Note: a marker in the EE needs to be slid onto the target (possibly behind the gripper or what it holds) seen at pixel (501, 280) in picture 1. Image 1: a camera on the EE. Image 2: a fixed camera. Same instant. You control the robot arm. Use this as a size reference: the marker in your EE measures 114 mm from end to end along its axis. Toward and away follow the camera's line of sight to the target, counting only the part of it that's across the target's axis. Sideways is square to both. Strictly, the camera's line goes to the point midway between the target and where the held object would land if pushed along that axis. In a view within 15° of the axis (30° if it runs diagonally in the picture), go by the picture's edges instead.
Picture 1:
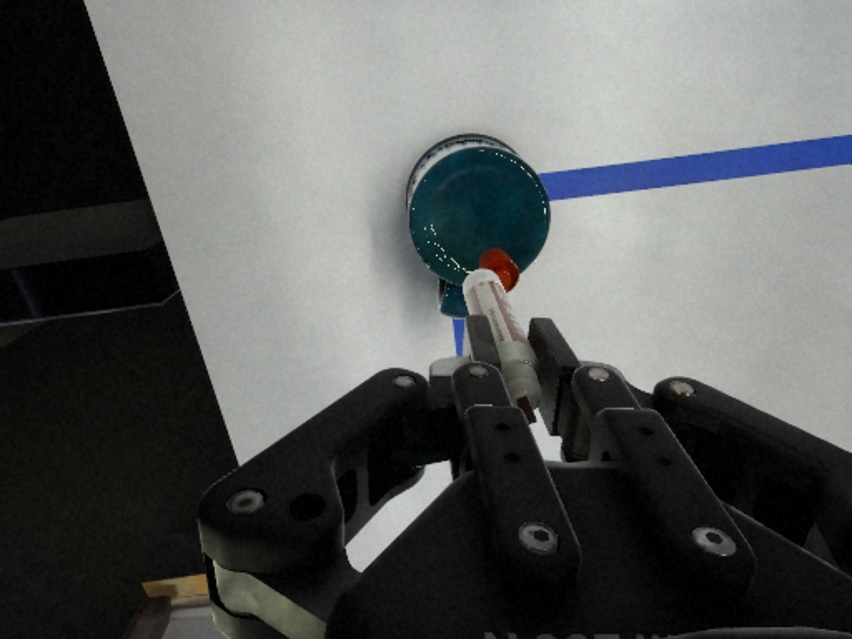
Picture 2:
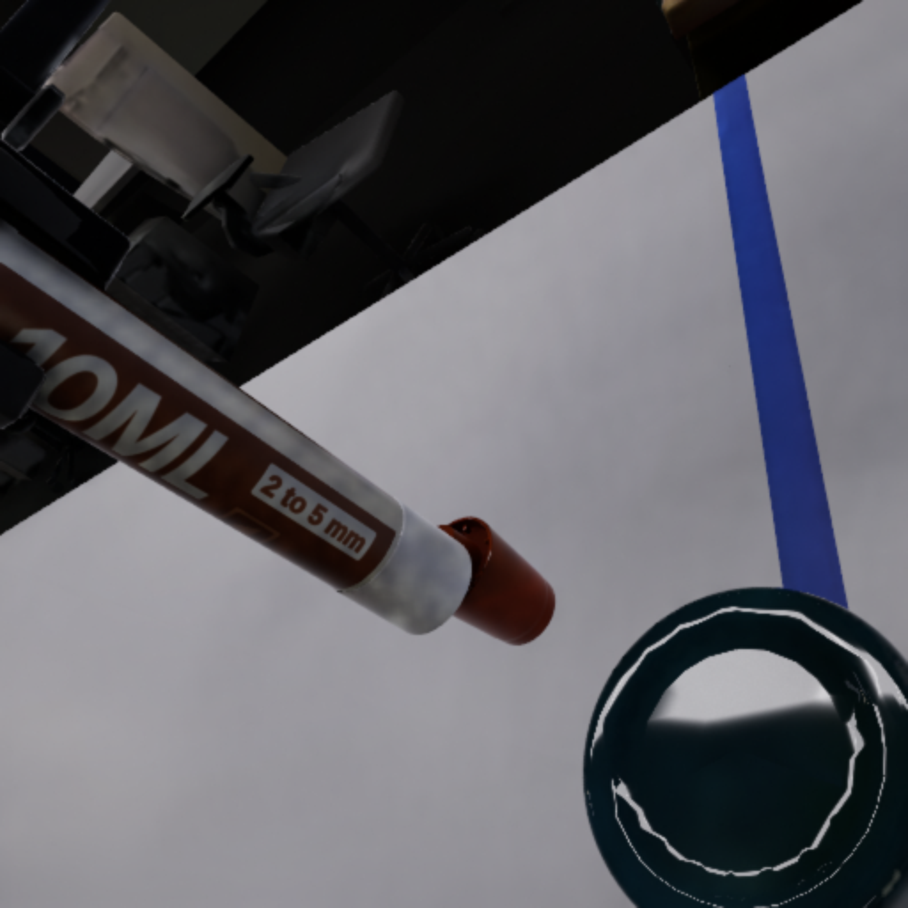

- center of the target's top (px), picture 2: [433, 545]
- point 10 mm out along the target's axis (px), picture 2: [395, 518]
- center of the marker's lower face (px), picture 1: [481, 287]

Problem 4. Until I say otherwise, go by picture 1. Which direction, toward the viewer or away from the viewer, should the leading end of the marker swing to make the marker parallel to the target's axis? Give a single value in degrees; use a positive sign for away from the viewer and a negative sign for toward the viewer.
-1.2

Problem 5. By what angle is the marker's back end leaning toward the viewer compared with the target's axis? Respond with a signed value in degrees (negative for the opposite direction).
1.2
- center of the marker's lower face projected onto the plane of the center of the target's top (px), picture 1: [481, 286]
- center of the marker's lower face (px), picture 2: [433, 587]
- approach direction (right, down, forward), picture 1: [-0.01, -0.39, 0.92]
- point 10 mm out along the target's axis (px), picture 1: [504, 287]
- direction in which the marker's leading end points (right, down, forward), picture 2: [0.66, 0.53, 0.54]
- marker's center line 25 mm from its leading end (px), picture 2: [325, 517]
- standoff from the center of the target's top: 0.3 mm

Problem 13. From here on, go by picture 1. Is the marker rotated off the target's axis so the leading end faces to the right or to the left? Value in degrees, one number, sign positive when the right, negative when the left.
-0.8
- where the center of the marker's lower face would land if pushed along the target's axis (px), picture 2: [434, 588]
